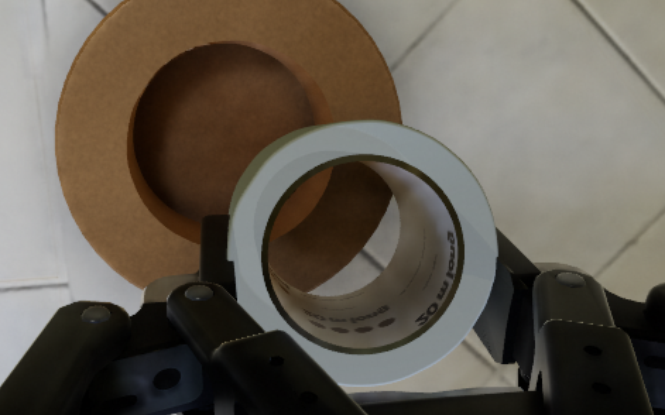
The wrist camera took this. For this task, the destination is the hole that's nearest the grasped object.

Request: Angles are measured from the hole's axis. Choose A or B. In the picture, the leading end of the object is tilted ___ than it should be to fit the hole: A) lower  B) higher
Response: A

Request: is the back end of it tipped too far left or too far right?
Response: left

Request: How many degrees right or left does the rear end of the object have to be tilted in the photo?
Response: 5° right.

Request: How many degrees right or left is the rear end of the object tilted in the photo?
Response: 5° left.

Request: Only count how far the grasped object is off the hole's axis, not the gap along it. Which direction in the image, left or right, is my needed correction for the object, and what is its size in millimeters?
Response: Left, 27 mm

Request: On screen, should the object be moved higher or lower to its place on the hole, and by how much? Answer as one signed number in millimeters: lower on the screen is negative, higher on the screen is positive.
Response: +22 mm

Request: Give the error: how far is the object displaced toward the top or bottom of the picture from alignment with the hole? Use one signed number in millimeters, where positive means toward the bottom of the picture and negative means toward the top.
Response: +22 mm

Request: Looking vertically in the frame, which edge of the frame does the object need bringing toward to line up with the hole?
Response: The top edge
